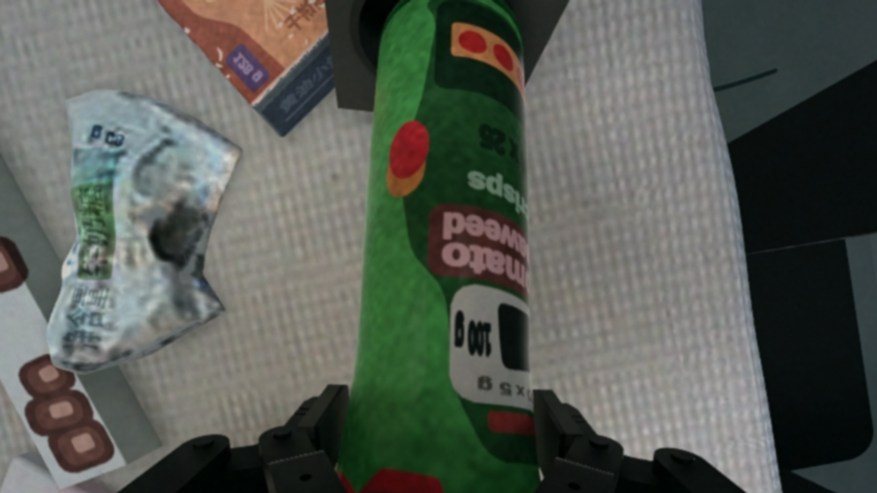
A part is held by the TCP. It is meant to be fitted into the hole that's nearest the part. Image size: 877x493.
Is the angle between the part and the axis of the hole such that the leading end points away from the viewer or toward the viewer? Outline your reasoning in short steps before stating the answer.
Leading end at (450, 56)
50 mm back along its center line: (447, 142)
If it were straight, that would be at (449, 154)
The difference has a component of 10.1 px toward the viewer
At about 1.29 px/mm, that's 10.1 / 1.29 = 7.8 mm
Its tail end leans asin(7.8 / 50) = 9° that way, so its leading end points away from the viewer
Answer: Away
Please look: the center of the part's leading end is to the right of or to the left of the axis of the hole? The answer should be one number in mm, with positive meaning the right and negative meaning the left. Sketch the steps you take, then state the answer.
Leading end at (450, 56), hole at (432, 39)
Gap along the axis ≈ 5.8 mm
Pushed straight in, it lands at (450, 45)
Its miss has a component of 18.9 px to the right
Scale that way ≈ 2.11 px/mm
Offset = 18.9 / 2.11 = 9.0 mm
Answer: +9.0
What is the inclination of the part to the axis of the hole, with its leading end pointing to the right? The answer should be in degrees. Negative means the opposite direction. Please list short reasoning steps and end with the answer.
Leading end at (450, 56)
50 mm back along its center line: (447, 142)
If it were straight, that would be at (449, 154)
The difference has a component of 2.0 px to the left
At about 2.22 px/mm, that's 2.0 / 2.22 = 0.9 mm
Its tail end leans asin(0.9 / 50) = 1° that way, so its leading end points to the right
Answer: +1
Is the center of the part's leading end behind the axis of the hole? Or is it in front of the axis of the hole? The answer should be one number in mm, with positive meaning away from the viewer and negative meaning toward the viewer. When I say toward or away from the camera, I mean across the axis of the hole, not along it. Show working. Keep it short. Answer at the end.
Leading end at (450, 56), hole at (432, 39)
Gap along the axis ≈ 5.8 mm
Pushed straight in, it lands at (450, 45)
Its miss has a component of 5.9 px away from the viewer
Scale that way ≈ 1.77 px/mm
Offset = 5.9 / 1.77 = 3.3 mm
Answer: +3.3
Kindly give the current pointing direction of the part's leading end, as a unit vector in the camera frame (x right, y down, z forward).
[0.04, -0.96, 0.28]
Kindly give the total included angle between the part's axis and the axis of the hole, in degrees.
9°
